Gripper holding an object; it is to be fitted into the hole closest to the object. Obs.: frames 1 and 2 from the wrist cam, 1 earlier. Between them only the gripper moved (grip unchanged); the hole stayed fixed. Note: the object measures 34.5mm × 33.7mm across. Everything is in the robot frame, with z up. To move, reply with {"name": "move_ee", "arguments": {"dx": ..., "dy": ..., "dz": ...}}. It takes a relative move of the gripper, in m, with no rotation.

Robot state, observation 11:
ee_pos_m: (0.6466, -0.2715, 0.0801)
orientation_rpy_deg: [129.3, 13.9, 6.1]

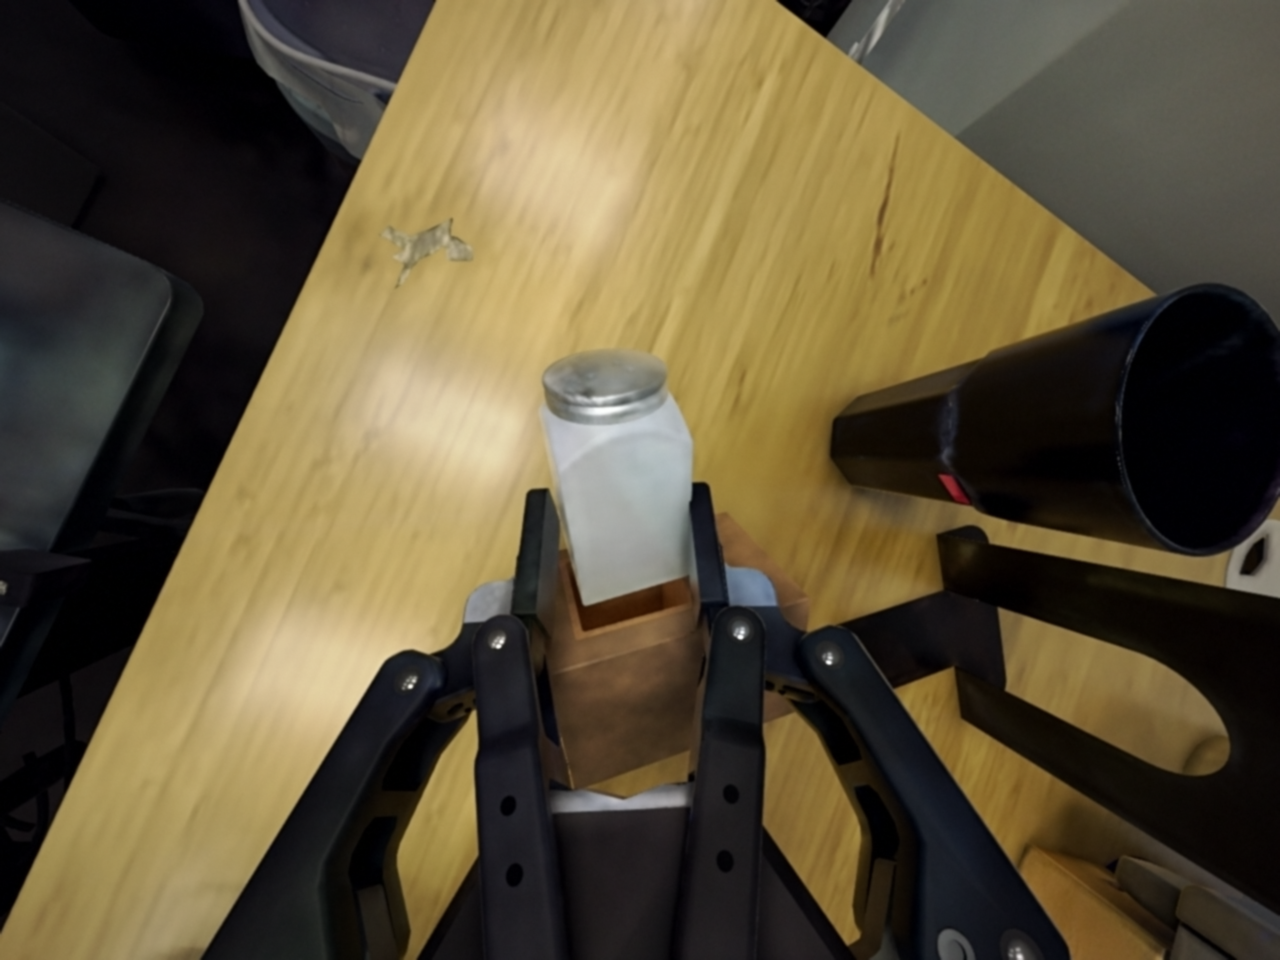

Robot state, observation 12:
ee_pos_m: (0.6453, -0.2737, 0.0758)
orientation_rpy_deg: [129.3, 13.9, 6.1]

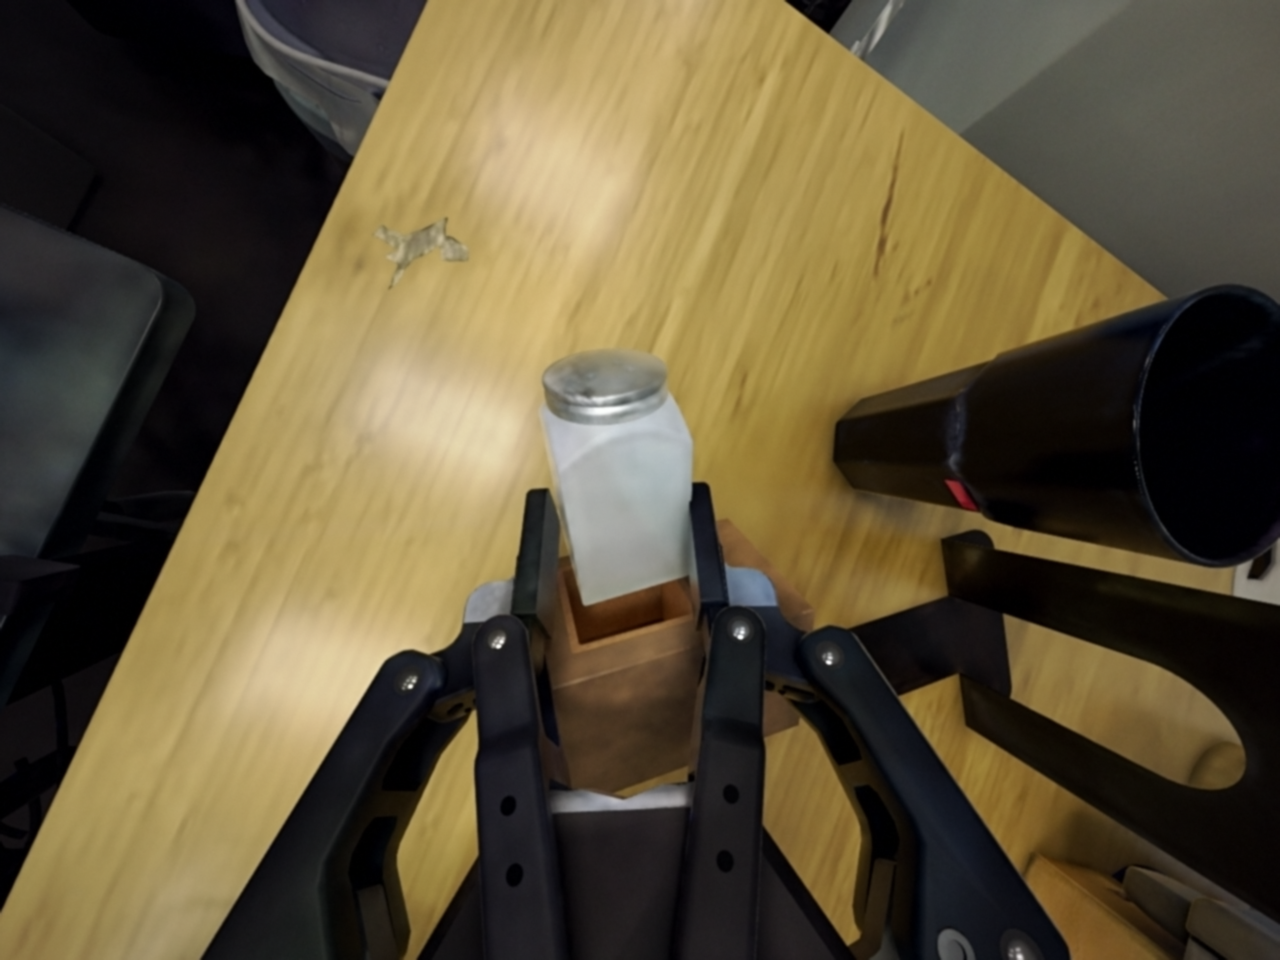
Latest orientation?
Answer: [129.3, 13.9, 6.1]
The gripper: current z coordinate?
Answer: 0.0758 m
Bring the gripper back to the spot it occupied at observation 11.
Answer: {"name": "move_ee", "arguments": {"dx": 0.0013, "dy": 0.0022, "dz": 0.0043}}
